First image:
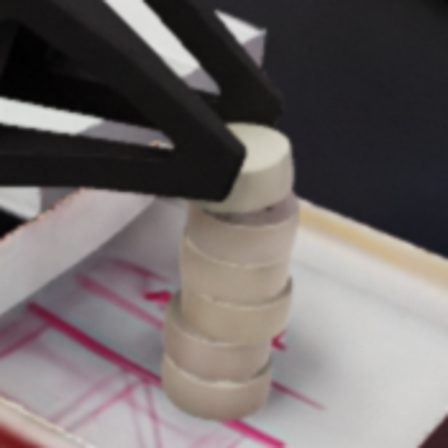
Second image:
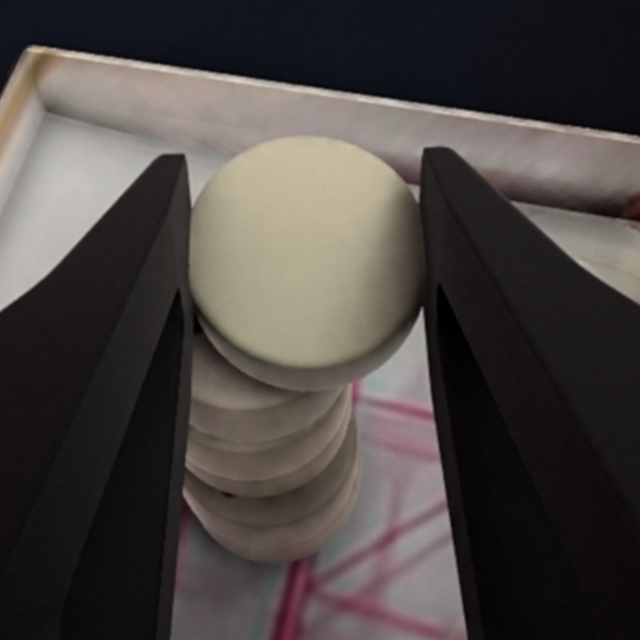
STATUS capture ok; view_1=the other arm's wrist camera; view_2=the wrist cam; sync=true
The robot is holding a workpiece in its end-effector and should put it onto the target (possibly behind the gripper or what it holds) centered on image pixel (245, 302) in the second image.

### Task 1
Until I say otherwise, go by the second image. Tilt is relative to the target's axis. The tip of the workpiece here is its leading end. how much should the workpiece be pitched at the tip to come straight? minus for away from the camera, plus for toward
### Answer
+10°

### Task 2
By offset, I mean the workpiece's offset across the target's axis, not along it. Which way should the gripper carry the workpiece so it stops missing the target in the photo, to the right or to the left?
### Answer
It should carry it to the left.

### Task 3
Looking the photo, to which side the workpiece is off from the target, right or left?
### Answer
Right

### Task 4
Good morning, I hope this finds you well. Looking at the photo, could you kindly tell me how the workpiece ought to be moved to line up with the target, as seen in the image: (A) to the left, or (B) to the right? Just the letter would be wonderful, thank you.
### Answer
A
